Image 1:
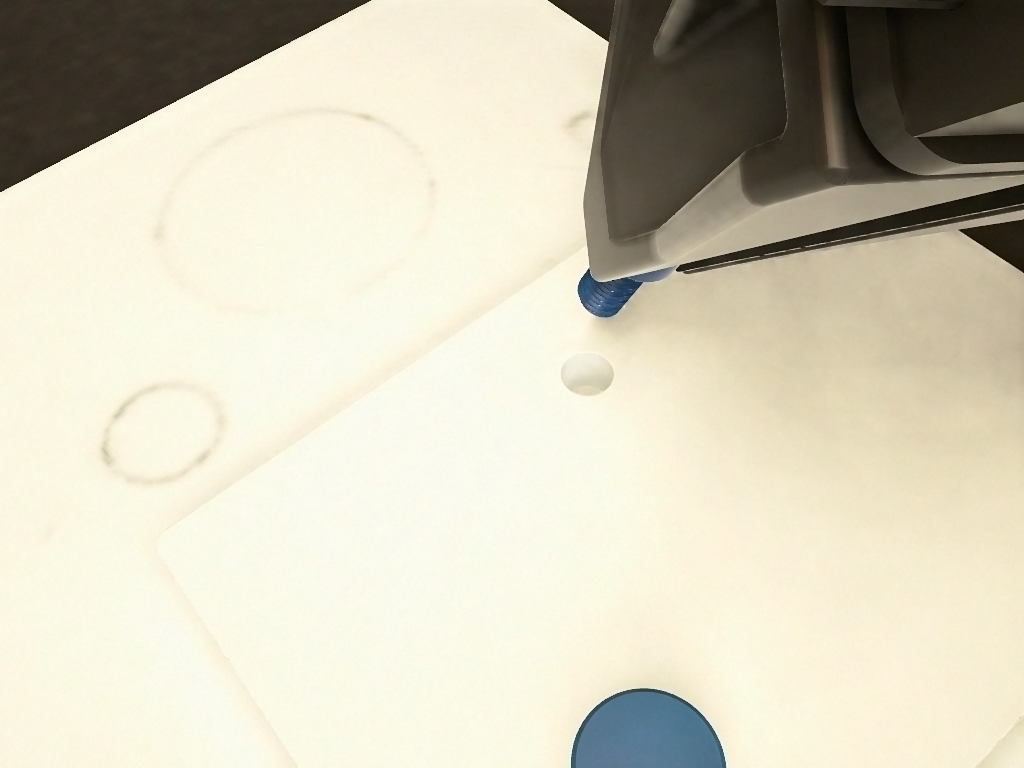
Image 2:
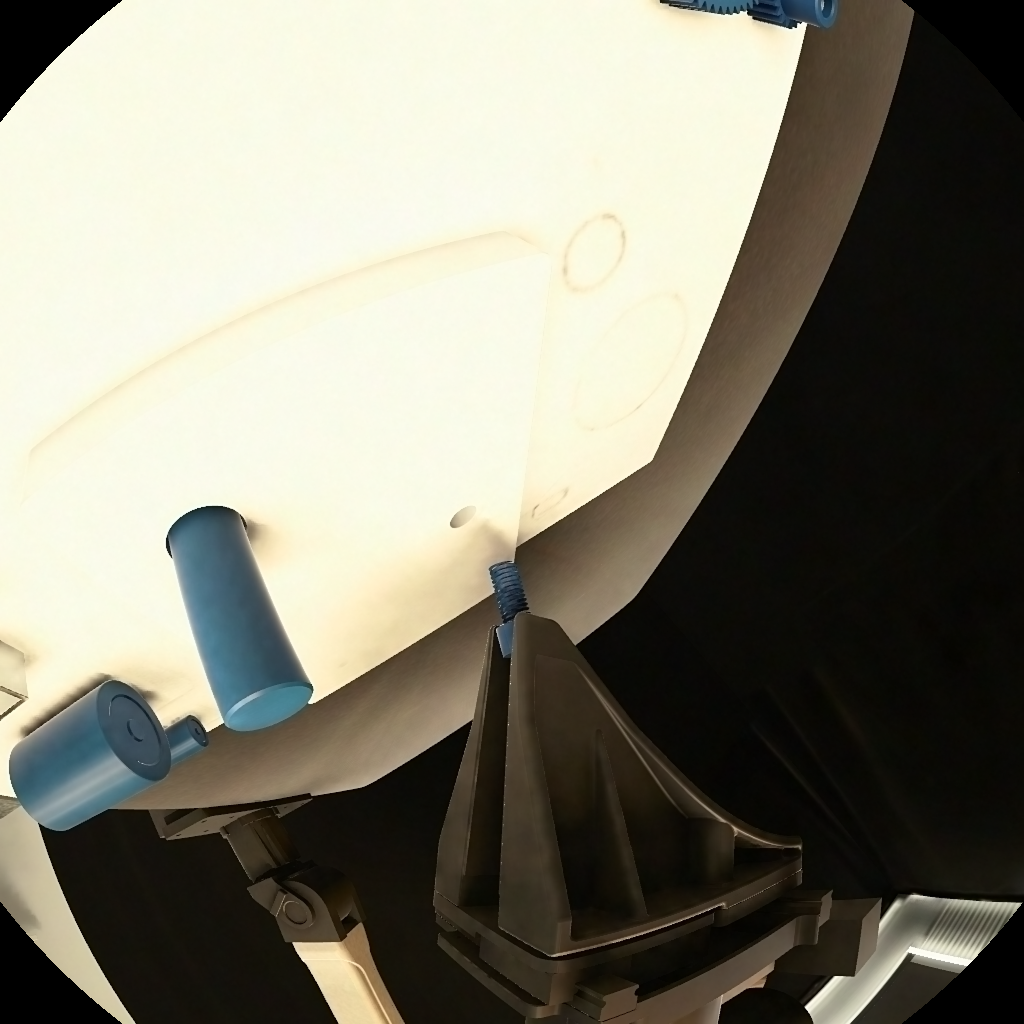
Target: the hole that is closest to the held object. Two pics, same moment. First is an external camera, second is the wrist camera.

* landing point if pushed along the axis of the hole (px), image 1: (597, 358)
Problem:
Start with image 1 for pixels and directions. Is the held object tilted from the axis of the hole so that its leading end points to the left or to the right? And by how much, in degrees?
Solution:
18.7° left
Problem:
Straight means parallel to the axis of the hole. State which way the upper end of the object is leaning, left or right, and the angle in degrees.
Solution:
Right, 18.7 degrees
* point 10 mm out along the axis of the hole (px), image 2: (483, 542)
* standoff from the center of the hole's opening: 18.0 mm
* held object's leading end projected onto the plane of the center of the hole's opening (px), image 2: (467, 521)
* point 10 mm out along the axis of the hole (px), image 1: (587, 339)
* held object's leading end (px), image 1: (599, 295)
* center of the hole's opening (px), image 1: (587, 373)
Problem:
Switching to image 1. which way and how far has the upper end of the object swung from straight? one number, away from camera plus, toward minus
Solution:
-11.1°
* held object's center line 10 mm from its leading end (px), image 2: (511, 599)
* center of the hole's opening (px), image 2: (463, 517)
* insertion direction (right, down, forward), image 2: [-0.59, -0.69, 0.41]
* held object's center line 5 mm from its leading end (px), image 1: (610, 281)
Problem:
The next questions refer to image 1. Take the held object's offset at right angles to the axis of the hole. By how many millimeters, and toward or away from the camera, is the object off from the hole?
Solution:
3.2 mm away from the camera.
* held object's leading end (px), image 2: (502, 566)
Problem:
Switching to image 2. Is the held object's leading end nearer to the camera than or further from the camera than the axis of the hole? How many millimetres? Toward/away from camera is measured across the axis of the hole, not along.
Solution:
3.6 mm further
